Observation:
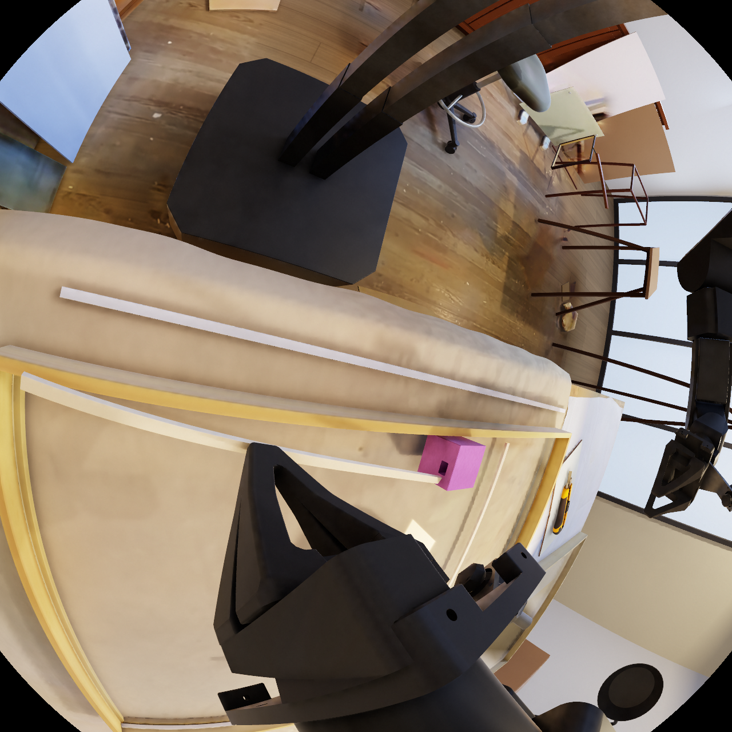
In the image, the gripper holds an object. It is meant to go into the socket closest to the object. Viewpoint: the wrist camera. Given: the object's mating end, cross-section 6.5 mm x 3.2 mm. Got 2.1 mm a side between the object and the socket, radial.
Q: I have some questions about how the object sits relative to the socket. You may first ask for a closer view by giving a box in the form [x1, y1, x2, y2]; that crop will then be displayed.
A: [380, 440, 480, 540]
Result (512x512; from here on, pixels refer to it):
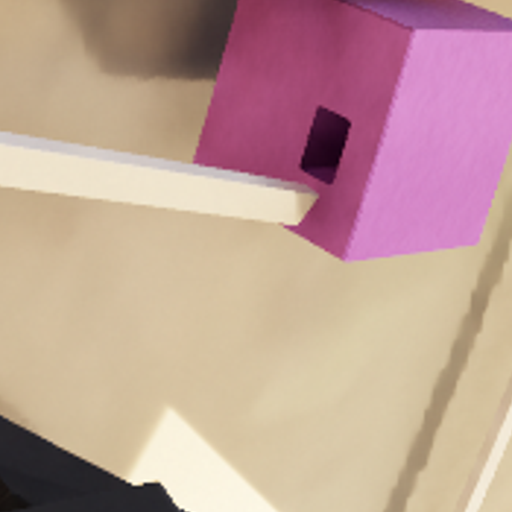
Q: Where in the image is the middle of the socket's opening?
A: (325, 145)
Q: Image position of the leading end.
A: (301, 204)
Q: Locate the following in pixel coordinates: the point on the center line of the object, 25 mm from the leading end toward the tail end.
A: (209, 196)
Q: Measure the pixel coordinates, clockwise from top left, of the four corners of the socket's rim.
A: (317, 104), (352, 121), (332, 186), (298, 168)
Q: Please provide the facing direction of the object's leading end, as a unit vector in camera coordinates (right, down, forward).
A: [0.68, 0.32, 0.66]
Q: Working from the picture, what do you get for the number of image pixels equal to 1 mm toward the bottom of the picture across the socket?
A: 6.5
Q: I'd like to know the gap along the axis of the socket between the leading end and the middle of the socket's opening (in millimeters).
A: 3.4 mm
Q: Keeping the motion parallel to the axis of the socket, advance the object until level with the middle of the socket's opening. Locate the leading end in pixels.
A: (316, 203)
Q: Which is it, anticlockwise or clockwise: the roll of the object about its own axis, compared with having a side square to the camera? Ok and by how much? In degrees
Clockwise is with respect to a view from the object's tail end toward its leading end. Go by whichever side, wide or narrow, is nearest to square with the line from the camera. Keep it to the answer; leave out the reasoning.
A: clockwise, 33 deg
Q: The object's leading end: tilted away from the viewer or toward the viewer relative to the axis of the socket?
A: away
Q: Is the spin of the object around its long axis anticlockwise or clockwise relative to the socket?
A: clockwise
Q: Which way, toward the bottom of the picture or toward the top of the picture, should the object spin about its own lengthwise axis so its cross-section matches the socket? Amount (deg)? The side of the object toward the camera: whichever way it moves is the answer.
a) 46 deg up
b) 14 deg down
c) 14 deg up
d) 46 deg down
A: c
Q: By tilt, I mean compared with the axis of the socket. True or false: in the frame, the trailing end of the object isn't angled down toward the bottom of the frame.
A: True
